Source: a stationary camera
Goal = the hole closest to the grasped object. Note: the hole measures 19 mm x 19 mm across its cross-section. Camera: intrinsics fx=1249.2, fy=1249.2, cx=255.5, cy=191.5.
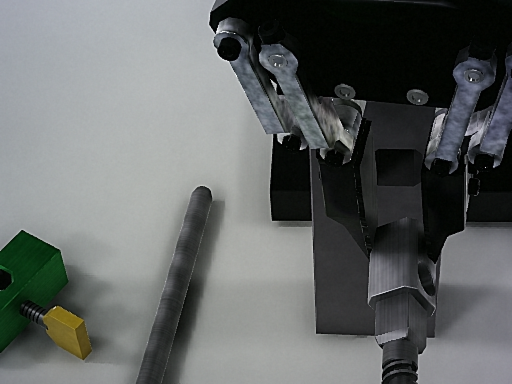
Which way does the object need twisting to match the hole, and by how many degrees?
Clockwise, 31°

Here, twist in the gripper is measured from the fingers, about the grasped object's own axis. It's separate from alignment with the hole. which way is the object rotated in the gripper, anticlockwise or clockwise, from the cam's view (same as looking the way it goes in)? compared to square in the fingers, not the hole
anticlockwise

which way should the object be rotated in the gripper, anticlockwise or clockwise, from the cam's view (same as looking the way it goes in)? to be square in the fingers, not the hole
clockwise

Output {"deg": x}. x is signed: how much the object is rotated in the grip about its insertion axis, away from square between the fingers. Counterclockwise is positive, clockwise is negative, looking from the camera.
{"deg": 27}

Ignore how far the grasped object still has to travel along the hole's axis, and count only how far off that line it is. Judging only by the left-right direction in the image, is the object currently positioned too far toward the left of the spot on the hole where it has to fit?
No

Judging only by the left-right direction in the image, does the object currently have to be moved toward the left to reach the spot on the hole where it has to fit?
Yes

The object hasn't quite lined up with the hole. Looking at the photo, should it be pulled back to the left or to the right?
It should be pulled back to the left.
